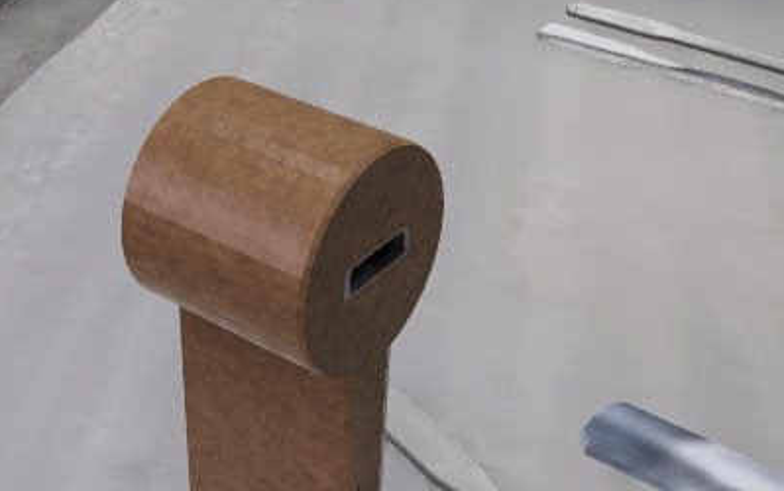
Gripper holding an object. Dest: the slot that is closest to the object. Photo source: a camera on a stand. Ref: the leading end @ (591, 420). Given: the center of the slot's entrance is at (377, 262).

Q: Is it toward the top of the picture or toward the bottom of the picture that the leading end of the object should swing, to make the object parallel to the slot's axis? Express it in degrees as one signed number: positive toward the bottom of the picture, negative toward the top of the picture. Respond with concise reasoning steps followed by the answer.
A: Leading end at (591, 420)
10 mm back along its center line: (700, 470)
If it were straight, that would be at (700, 469)
The difference has a component of 0.4 px toward the bottom of the picture
At about 12.0 px/mm, that's 0.4 / 12.0 = 0.0 mm
Its rear end leans asin(0.0 / 10) = 0° that way
=> 0
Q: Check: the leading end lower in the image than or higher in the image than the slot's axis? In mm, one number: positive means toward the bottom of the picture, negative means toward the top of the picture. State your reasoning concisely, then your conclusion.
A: Leading end at (591, 420), slot at (377, 262)
Gap along the axis ≈ 25.5 mm
Pushed straight in, it lands at (354, 311)
Its miss has a component of 55.1 px toward the bottom of the picture
Scale that way ≈ 10.21 px/mm
Offset = 55.1 / 10.21 = 5.4 mm
=> 5.4
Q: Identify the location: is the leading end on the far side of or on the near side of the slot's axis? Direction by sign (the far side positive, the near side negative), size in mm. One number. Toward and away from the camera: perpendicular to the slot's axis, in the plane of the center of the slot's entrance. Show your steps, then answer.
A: Leading end at (591, 420), slot at (377, 262)
Gap along the axis ≈ 25.5 mm
Pushed straight in, it lands at (354, 311)
Its miss has a component of 2.5 px to the near side
Scale that way ≈ 4.69 px/mm
Offset = 2.5 / 4.69 = 0.5 mm
=> -0.5
